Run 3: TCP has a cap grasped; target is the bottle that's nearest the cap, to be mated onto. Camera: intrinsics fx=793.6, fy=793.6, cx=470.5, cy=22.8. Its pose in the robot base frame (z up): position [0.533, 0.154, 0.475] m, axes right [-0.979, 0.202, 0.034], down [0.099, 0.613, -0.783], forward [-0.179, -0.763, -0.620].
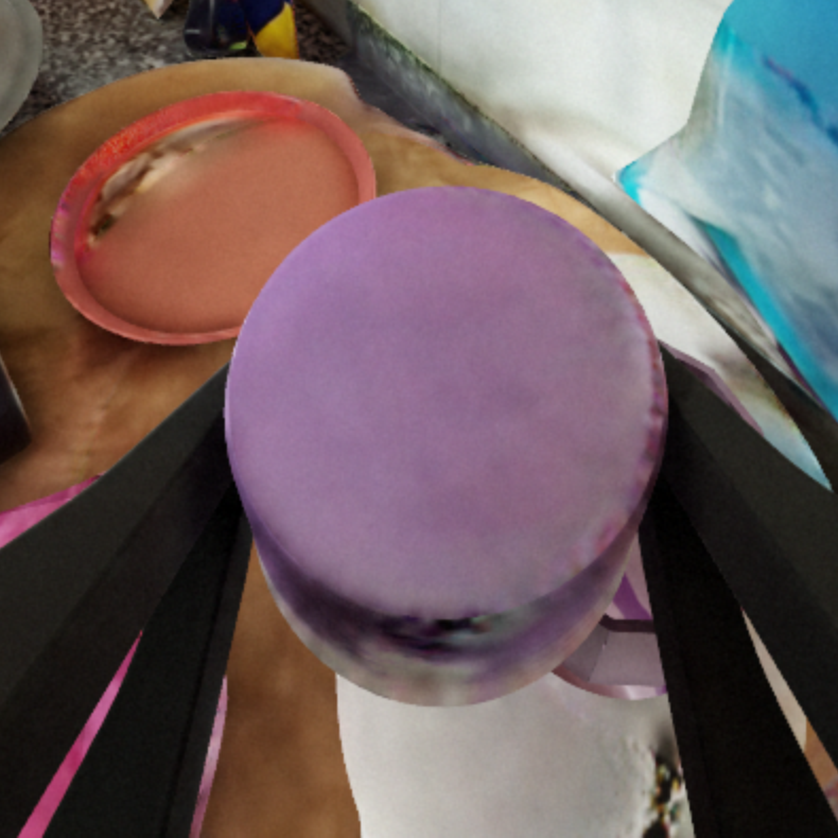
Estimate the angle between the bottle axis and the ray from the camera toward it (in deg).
25.6°

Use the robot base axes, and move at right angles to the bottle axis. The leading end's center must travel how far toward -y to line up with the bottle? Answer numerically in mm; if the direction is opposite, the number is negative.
+0.8

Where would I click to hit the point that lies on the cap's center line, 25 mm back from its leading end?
[447, 369]

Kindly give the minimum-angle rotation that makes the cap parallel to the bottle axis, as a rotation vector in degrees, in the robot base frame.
[3, -1, 0]

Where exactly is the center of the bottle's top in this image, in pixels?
[632, 462]

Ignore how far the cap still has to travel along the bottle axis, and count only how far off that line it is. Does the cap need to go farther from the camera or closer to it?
Farther from the camera, by 14.0 mm.

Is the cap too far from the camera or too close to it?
Too close to the camera, by 14.0 mm.

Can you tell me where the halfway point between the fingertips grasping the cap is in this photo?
[446, 380]

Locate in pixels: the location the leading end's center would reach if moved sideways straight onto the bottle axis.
[650, 412]

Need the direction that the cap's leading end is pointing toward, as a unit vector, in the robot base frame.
[-0.02, -0.05, -1.00]

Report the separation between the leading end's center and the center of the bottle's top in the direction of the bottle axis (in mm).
15.3 mm

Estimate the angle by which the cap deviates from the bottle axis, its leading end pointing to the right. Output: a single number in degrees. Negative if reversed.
-0.4

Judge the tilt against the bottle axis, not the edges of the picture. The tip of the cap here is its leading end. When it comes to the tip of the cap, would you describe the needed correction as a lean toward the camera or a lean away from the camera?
Toward

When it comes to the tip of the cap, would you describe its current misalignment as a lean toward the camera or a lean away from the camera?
Away

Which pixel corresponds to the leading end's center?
[446, 459]

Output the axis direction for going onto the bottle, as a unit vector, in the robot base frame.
[0.00, 0.00, -1.00]

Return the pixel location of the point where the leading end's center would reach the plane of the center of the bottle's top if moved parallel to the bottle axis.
[444, 507]
